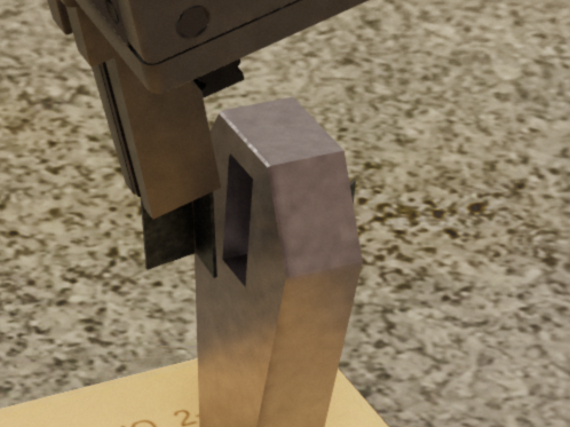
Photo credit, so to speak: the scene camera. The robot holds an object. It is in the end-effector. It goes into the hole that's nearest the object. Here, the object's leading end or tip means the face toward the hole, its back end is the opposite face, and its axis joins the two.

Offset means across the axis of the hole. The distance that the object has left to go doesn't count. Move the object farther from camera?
Yes
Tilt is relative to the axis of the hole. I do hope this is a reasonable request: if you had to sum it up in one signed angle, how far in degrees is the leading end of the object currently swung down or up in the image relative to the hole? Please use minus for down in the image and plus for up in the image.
+6°
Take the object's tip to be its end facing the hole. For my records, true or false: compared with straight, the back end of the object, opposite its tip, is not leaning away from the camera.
False
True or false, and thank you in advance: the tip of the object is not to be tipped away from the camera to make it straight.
False
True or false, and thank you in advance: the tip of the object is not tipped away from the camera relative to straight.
True
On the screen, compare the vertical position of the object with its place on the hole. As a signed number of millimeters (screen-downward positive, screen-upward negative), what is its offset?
-1.7 mm
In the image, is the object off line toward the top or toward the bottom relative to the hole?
Toward the top
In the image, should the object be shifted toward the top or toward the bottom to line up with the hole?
Toward the bottom
